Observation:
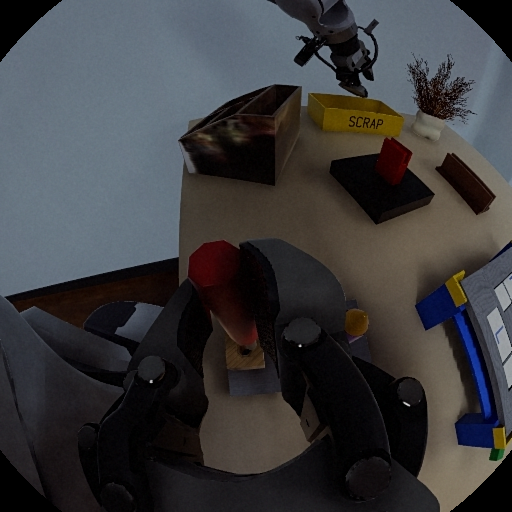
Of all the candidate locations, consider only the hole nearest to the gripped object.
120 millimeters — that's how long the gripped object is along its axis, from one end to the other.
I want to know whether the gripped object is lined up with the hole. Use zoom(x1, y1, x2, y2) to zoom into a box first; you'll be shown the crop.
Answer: zoom(200, 290, 300, 390)
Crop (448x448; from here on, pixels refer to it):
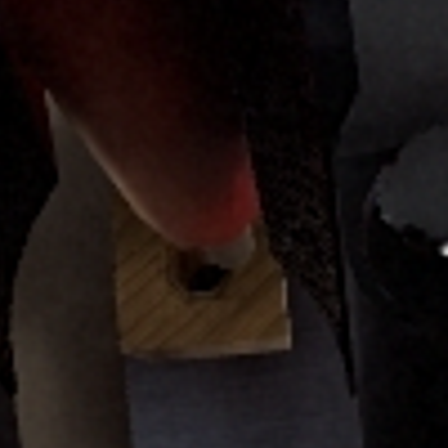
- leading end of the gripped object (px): (230, 246)
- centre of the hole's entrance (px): (196, 264)
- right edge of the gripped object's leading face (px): (254, 246)
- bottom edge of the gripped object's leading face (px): (230, 269)
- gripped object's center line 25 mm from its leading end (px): (214, 212)
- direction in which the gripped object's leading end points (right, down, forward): [0.08, 0.58, 0.81]
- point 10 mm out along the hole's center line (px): (190, 256)
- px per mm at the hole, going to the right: 5.5
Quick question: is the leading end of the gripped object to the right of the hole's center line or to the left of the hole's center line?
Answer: right
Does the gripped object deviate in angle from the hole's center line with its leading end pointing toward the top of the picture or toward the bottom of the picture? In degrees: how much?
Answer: 2.7° down
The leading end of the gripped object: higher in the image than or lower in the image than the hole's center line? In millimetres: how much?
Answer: 3 mm higher
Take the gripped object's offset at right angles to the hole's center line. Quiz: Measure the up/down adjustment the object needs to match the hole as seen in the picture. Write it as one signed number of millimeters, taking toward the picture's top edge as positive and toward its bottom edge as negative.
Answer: -3 mm
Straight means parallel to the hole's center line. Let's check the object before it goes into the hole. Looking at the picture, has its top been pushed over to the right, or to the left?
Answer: Left
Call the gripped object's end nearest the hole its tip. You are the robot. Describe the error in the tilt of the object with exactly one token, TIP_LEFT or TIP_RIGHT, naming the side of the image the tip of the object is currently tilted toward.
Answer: TIP_RIGHT
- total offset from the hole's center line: 7 mm
